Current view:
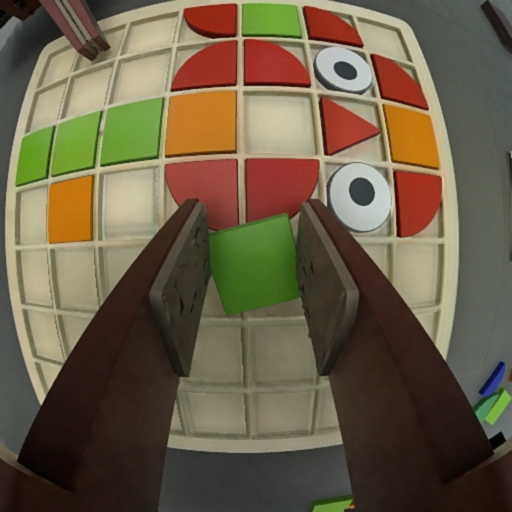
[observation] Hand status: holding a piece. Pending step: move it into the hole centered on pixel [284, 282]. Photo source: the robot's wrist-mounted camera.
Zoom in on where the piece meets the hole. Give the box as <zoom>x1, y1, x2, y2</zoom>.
<zoom>160, 140, 400, 380</zoom>
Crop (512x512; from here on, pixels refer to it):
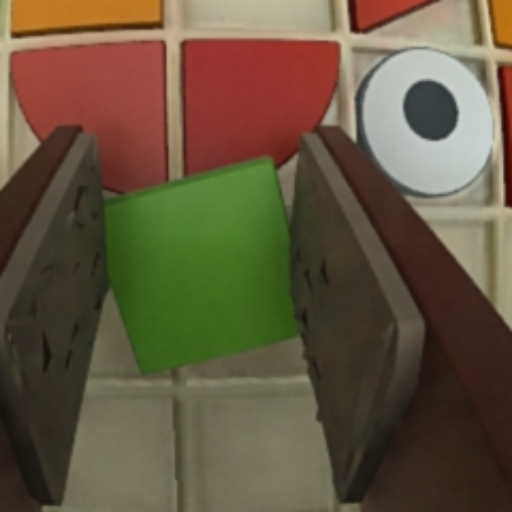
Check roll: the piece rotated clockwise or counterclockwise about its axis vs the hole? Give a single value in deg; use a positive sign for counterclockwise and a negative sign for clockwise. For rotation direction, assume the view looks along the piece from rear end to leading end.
14.3
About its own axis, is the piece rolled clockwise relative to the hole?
No
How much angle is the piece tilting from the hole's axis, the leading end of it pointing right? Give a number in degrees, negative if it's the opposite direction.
0.0
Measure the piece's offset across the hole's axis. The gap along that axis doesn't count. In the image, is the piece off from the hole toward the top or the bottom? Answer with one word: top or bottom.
top
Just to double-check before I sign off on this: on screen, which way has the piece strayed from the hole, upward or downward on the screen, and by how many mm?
Upward, 7 mm
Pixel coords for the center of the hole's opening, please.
(265, 304)
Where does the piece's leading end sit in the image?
(203, 265)
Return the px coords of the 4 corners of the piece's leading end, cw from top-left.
(91, 203), (269, 154), (307, 322), (144, 363)
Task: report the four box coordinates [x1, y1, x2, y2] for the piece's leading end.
[91, 154, 307, 363]
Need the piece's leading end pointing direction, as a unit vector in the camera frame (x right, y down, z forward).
[-0.02, -0.25, 0.97]
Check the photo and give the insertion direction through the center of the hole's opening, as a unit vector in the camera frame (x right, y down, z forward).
[-0.02, -0.06, 1.00]
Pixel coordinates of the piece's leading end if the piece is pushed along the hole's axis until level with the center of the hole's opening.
(202, 261)
